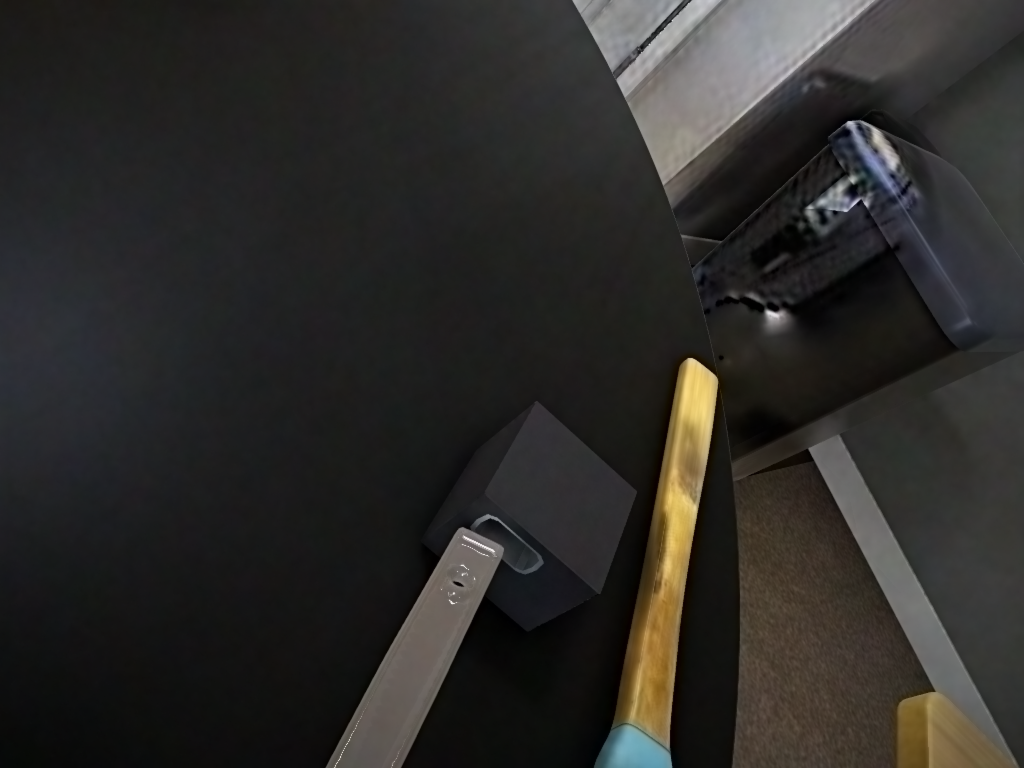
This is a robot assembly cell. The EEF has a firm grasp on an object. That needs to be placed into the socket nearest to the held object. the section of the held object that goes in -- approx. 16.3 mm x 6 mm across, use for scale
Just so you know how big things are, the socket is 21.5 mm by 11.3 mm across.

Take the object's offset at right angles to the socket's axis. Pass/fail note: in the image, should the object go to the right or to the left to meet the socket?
To the right

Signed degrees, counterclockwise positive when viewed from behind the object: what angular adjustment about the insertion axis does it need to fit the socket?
-22.1

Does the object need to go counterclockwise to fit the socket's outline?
No

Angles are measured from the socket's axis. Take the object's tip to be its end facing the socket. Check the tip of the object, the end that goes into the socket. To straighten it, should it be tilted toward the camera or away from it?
Toward the camera

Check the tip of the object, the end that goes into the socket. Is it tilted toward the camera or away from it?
Away from it

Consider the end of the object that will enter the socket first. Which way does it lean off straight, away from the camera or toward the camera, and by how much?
Away from the camera, 7.2°
